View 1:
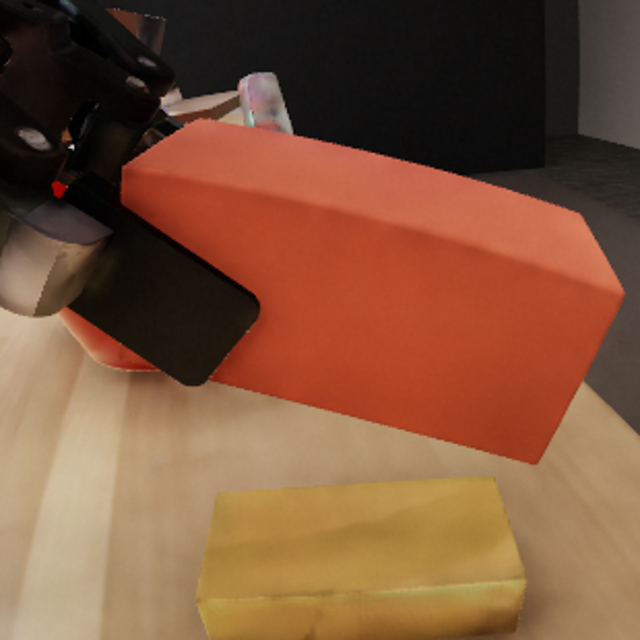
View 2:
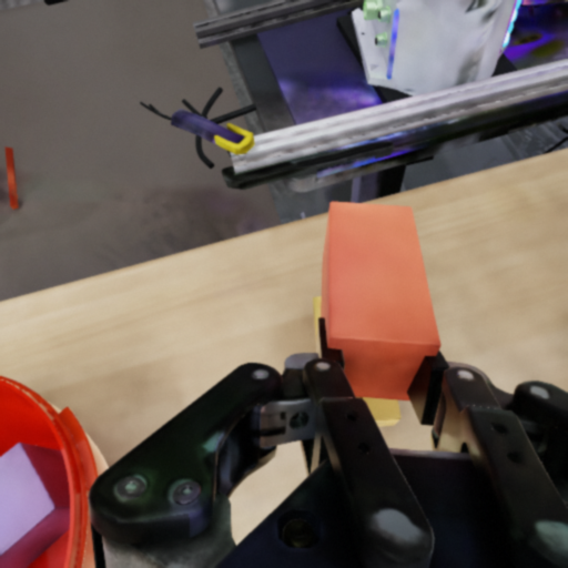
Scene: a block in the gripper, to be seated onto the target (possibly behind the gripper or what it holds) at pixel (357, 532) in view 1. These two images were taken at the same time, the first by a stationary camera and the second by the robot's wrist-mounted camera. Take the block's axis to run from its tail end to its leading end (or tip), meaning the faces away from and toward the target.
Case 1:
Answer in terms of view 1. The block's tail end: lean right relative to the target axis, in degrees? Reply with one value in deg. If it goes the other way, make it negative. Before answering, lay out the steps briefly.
Leading end at (340, 358)
30 mm back along its center line: (375, 214)
If it were straight, that would be at (326, 206)
The difference has a component of 47.7 px right
At about 5.87 px/mm, that's 47.7 / 5.87 = 8.1 mm
Its tail end leans asin(8.1 / 30) = 16° that way, so its leading end points left
=> 16
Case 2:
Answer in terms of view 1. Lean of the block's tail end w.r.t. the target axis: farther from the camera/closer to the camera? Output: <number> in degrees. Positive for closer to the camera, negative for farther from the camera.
7
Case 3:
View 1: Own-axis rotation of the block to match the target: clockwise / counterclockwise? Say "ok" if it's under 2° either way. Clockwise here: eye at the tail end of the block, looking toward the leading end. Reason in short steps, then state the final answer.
Across its leading end, its midline runs from (151, 314) to (528, 408)
Matched to the target, that would run from (143, 328) to (523, 392)
So it's rolled about 8° clockwise
=> Counterclockwise
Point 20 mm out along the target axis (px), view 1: (351, 463)
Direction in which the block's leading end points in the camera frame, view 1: [-0.19, 0.71, 0.68]
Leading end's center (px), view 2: (361, 321)
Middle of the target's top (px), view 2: (353, 352)
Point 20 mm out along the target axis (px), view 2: (356, 339)
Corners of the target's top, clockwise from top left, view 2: (311, 295), (377, 289), (402, 419), (325, 425)
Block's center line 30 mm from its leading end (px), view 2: (373, 273)
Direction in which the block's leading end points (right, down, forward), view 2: [-0.02, 0.70, 0.72]
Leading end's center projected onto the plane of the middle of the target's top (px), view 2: (353, 353)
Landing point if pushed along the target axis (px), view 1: (355, 532)
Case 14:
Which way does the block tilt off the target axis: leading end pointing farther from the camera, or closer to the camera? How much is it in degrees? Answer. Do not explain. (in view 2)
Closer, 17°
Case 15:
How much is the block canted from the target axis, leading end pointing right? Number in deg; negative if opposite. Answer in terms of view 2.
0
